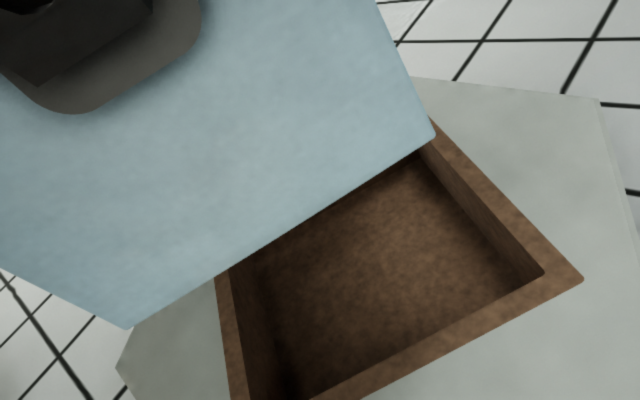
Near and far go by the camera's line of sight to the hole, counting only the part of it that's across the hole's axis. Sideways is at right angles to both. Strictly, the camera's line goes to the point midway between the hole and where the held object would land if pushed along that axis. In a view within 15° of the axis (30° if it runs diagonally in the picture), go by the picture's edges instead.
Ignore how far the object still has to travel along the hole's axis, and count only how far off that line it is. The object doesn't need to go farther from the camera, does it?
No, it doesn't.
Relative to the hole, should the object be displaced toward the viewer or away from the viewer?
Toward the viewer
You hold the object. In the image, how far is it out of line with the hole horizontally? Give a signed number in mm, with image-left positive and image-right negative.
+5.8 mm
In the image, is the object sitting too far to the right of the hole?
No
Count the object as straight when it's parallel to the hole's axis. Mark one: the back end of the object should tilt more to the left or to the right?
right
